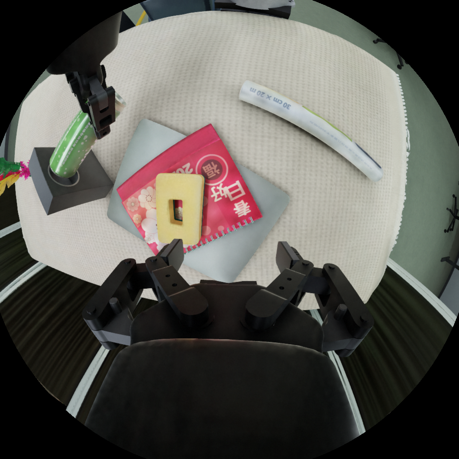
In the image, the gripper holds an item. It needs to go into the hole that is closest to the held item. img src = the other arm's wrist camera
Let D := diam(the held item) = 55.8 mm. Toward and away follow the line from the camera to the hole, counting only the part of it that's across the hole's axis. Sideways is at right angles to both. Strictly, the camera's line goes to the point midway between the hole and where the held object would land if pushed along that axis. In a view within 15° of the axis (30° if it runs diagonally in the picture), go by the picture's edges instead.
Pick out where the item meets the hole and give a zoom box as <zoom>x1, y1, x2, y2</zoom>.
<zoom>10, 80, 150, 220</zoom>
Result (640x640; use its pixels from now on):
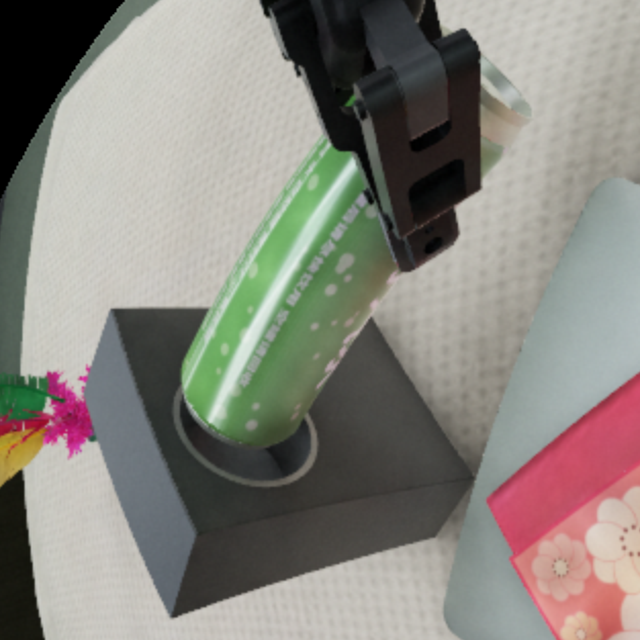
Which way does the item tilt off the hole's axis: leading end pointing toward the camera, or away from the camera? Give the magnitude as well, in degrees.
toward, 2°
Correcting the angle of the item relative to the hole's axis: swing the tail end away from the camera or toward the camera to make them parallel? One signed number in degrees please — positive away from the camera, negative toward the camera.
-2
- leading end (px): (235, 404)
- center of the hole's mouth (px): (247, 422)
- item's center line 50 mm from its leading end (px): (299, 294)
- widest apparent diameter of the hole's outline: 140 px
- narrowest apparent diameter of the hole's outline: 99 px
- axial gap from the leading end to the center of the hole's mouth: 2.3 mm
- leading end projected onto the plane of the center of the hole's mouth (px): (233, 409)
